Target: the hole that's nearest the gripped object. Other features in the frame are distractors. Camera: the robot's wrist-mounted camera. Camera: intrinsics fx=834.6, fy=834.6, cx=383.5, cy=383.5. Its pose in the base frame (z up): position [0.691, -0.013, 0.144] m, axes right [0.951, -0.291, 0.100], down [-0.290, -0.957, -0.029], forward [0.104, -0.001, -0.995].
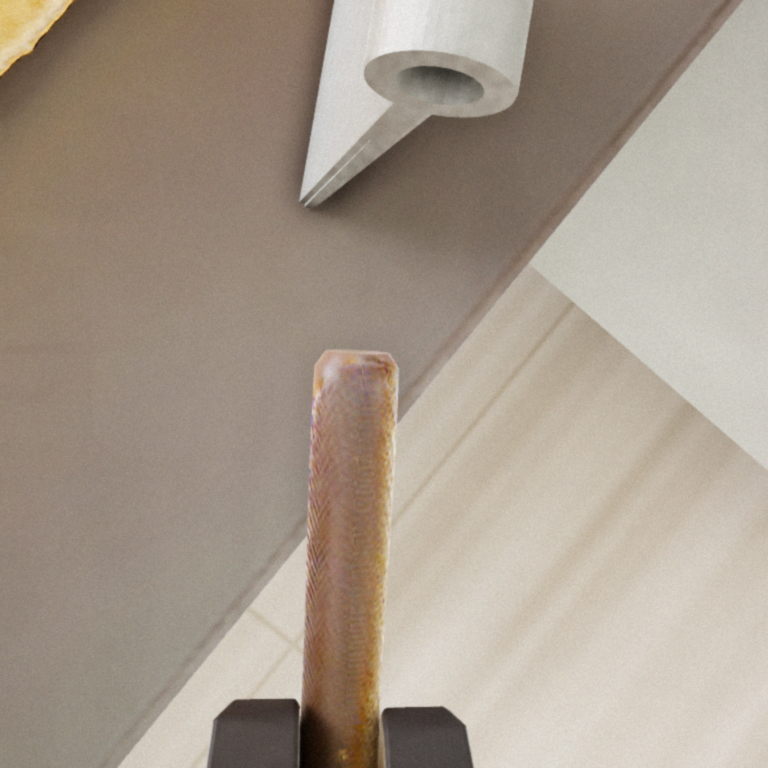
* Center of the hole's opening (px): [439, 86]
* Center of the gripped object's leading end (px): [357, 351]
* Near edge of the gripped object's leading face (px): [357, 354]
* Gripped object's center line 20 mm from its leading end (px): [348, 548]
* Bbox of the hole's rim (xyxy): [394, 66, 484, 105]
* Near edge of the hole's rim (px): [443, 67]
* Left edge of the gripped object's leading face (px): [315, 349]
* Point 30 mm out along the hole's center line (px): [390, 379]
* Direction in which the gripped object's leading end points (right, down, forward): [0.05, -0.99, -0.10]
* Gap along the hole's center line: 27.9 mm
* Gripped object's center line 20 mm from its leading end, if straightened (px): [323, 552]
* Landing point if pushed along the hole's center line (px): [403, 79]

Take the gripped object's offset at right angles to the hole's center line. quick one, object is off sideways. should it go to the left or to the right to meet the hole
to the right

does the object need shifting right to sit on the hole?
yes

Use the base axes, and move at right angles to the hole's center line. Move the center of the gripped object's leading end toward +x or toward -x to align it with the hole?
+x

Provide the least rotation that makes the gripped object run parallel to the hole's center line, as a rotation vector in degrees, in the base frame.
[-7, 3, -7]

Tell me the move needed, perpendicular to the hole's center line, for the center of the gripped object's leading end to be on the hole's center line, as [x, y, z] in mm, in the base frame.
[3.3, -1.6, 0.0]

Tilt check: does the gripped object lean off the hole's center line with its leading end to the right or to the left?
Left

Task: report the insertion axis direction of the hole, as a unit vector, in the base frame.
[0.45, 0.89, 0.00]

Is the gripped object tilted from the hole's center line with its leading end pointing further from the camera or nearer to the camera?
Nearer

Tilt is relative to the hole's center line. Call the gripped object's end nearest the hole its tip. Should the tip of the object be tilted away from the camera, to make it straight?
Yes
